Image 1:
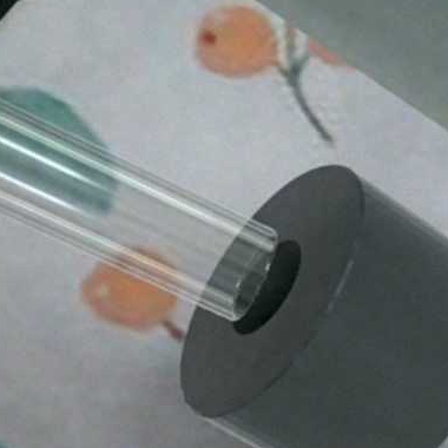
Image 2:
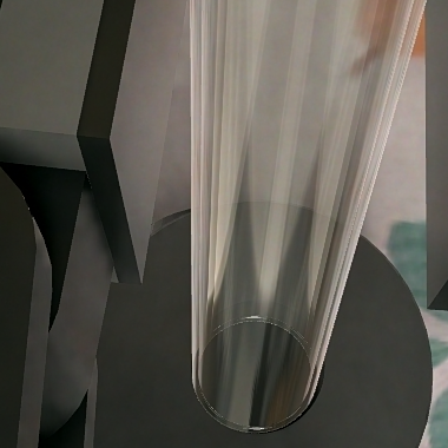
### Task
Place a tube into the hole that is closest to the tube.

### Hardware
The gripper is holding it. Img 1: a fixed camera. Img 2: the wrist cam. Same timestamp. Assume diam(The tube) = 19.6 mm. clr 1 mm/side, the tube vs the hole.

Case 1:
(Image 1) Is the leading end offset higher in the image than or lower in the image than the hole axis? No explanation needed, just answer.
Higher

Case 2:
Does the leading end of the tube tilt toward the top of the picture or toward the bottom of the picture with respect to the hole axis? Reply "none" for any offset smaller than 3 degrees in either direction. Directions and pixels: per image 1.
Up

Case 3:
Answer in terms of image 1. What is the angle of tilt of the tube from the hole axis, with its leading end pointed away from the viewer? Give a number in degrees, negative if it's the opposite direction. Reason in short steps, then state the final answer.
If it were straight, the tube would be seen about 67° from end-on
It's seen about 78° from end-on
Its tail end leans 78 - 67 = 11° away from the viewer, so its leading end points toward the viewer
Answer: -11

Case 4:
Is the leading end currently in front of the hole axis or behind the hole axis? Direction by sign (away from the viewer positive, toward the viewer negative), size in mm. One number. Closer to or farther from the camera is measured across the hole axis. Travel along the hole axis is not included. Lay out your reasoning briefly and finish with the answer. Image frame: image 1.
Leading end at (254, 276), hole at (266, 287)
Gap along the axis ≈ 4.3 mm
Pushed straight in, it lands at (271, 286)
Its miss has a component of 4.2 px toward the viewer
Scale that way ≈ 2.06 px/mm
Offset = 4.2 / 2.06 = 2.0 mm
Answer: -2.0

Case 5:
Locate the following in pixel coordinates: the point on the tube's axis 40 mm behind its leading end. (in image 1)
(67, 188)

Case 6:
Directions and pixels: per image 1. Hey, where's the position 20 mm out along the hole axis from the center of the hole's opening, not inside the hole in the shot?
(186, 237)

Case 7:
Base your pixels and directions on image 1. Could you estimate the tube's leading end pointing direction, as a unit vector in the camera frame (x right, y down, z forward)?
[0.87, 0.40, 0.29]

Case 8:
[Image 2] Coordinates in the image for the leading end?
(255, 373)

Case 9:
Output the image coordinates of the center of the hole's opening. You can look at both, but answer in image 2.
(258, 365)

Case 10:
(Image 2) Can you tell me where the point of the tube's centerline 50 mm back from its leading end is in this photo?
(279, 198)

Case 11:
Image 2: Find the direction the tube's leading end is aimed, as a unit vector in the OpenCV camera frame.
[-0.10, 0.55, 0.83]

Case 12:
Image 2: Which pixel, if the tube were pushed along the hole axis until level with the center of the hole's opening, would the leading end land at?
(254, 377)
